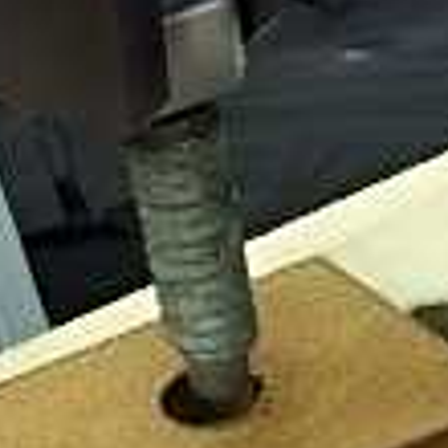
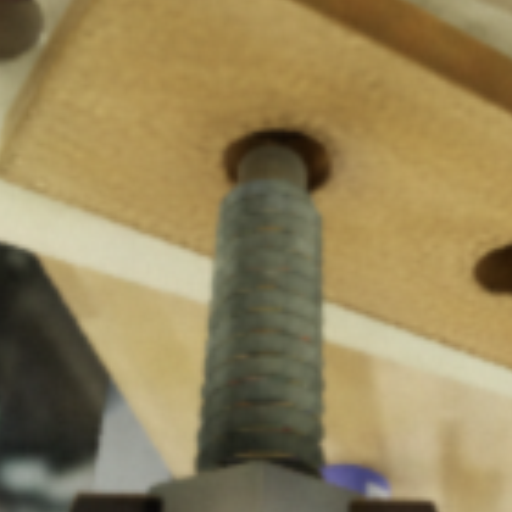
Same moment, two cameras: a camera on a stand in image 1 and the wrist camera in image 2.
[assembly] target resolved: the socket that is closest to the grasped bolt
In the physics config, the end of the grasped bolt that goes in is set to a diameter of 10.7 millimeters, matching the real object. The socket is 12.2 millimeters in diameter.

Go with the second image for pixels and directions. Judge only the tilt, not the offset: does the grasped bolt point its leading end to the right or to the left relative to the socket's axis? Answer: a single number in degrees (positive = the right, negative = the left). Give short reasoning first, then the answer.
Leading end at [272, 167]
30 mm back along its center line: [262, 401]
If it were straight, that would be at [258, 420]
The difference has a component of 2.6 px to the right
At about 11.09 px/mm, that's 2.6 / 11.09 = 0.2 mm
Its tail end leans asin(0.2 / 30) = 0° that way
Answer: 0
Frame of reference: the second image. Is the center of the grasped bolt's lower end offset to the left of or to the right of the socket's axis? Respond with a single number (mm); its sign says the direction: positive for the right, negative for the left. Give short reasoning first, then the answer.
Leading end at [272, 167], socket at [277, 167]
Gap along the axis ≈ 1.5 mm
Pushed straight in, it lands at [272, 156]
Its miss has a component of 5.5 px to the left
Scale that way ≈ 8.99 px/mm
Offset = 5.5 / 8.99 = 0.6 mm
Answer: -0.6
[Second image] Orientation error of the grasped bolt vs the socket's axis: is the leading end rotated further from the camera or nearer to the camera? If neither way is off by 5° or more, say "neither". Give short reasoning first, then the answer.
Leading end at [272, 167]
30 mm back along its center line: [262, 401]
If it were straight, that would be at [258, 420]
The difference has a component of 16.8 px nearer to the camera
At about 4.74 px/mm, that's 16.8 / 4.74 = 3.5 mm
Its tail end leans asin(3.5 / 30) = 7° that way, so its leading end points further from the camera
Answer: further
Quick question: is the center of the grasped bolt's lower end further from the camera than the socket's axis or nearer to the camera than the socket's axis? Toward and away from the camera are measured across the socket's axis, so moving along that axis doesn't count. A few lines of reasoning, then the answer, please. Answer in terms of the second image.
The second image: leading end at [272, 167], socket at [277, 167]
The first image: leading end at [221, 383], socket at [209, 392]
Let g be the gap along the axis, d the offset away from the second image's camera, and s the offset to the right in the second image
s ≈ -0.6 mm
In the second image it looks 0.0 mm out along the axis: 0.77 g + 0.64 d = 0.0
In the first image it looks 1.7 mm across the axis (right is positive): -0.71 d - 0.7 s = 1.7
Solving: g = 1.5 mm, d = -1.8 mm
Answer: nearer
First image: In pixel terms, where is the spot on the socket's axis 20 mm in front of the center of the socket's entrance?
[165, 251]
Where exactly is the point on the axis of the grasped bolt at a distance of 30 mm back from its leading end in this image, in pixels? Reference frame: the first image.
[178, 168]
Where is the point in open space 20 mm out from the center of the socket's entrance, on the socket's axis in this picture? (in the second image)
[270, 322]
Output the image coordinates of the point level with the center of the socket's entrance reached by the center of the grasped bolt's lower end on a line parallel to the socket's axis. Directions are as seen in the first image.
[224, 393]
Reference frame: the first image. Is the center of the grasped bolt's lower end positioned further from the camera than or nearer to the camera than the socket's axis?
nearer
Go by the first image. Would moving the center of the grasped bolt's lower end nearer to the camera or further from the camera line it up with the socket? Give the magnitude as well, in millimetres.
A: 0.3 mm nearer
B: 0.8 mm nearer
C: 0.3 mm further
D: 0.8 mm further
D
